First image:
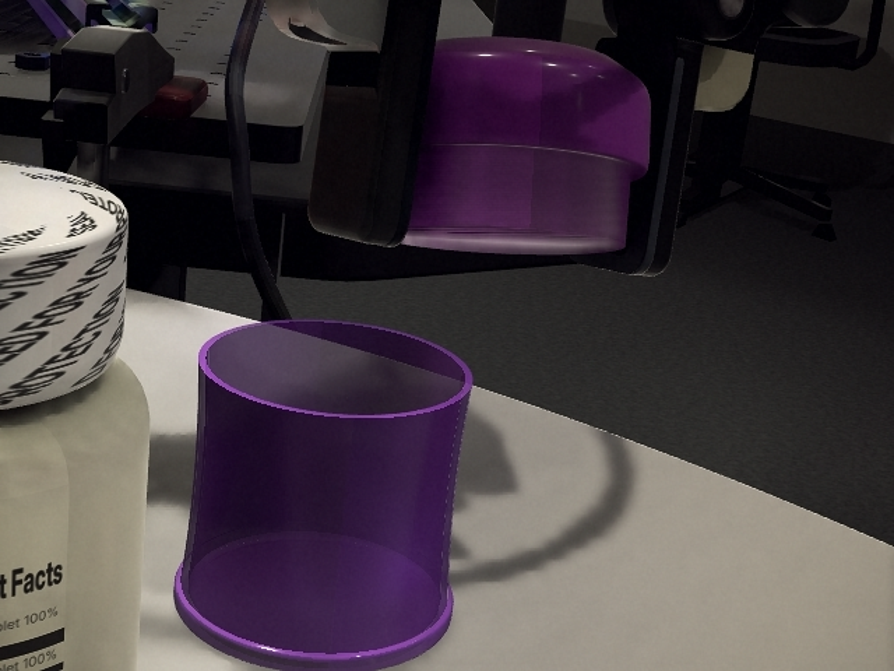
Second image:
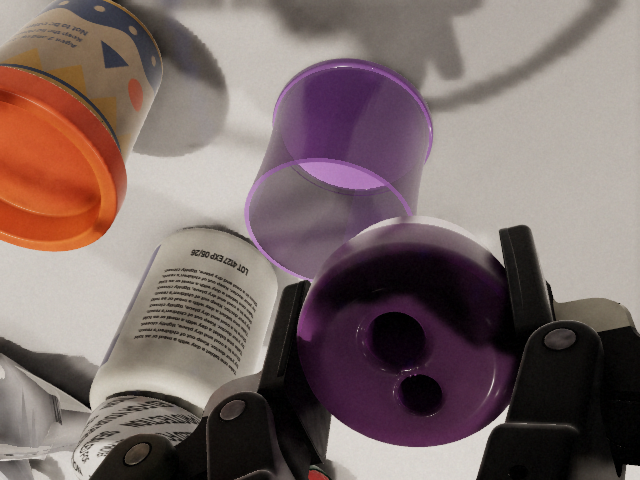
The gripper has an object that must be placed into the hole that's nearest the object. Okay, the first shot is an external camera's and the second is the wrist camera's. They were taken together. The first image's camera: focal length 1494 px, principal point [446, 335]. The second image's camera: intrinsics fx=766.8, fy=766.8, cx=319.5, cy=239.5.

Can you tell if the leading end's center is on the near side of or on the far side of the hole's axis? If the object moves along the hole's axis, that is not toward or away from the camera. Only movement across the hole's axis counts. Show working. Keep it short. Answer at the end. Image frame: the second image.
The second image: leading end at [416, 298], hole at [328, 227]
The first image: leading end at [498, 240], hole at [336, 364]
Let g be the gap along the axis, d the offset away from the second image's camera, and s the offset to the right in the second image
s ≈ 23.3 mm
In the second image it looks 11.0 mm out along the axis: 0.7 g + 0.72 d - 0.06 s = 11.0
In the first image it looks 21.8 mm out along the axis: 0.94 g - 0.35 d = 21.8
Solving: g = 21.7 mm, d = -3.9 mm
So: near side
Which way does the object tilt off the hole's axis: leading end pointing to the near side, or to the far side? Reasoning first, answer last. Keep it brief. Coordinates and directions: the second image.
If it were straight, the object would be seen about 48° from end-on
It's seen about 27° from end-on
Its rear end leans 48 - 27 = 21° to the near side, so its leading end points to the far side
So: far side
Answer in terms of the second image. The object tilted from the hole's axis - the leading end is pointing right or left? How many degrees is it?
right, 3°
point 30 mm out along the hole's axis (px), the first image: [354, 180]
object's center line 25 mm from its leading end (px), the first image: [506, 83]
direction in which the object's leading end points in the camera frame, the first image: [-0.05, 1.00, -0.04]
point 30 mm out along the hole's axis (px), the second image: [306, 318]
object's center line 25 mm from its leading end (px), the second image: [408, 355]
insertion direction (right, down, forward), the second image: [0.17, -0.69, 0.71]
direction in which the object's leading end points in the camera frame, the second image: [0.18, -0.38, 0.91]
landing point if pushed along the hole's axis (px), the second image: [423, 232]
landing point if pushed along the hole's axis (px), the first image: [481, 370]
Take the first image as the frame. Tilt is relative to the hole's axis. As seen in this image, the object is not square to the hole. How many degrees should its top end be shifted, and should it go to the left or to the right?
3 degrees, to the right
